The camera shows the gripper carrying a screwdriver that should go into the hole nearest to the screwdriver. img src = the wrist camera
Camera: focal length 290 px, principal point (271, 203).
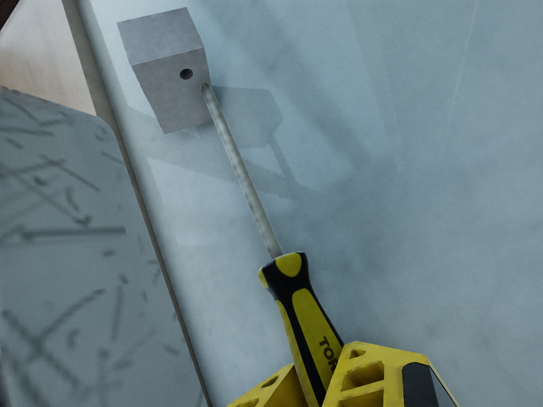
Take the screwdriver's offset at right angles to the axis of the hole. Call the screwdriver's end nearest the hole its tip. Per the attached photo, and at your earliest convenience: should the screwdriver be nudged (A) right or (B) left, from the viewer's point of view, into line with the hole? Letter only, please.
B
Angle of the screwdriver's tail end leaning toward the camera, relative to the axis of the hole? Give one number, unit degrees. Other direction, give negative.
-1
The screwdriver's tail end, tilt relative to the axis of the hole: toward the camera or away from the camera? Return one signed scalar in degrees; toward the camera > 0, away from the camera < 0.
-1
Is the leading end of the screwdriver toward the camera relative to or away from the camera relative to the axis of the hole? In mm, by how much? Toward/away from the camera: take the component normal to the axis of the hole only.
3 mm away
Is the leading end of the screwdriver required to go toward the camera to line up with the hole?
yes
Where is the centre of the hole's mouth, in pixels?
(186, 74)
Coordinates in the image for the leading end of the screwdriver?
(203, 83)
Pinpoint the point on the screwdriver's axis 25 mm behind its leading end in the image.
(221, 124)
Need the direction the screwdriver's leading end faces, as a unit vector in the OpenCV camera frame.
[-0.39, -0.87, 0.31]
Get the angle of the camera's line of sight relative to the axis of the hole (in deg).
44
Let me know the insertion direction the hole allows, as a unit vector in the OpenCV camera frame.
[-0.38, -0.87, 0.32]
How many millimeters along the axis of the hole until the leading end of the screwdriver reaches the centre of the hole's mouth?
5 mm
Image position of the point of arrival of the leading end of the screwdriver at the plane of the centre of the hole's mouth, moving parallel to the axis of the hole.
(200, 75)
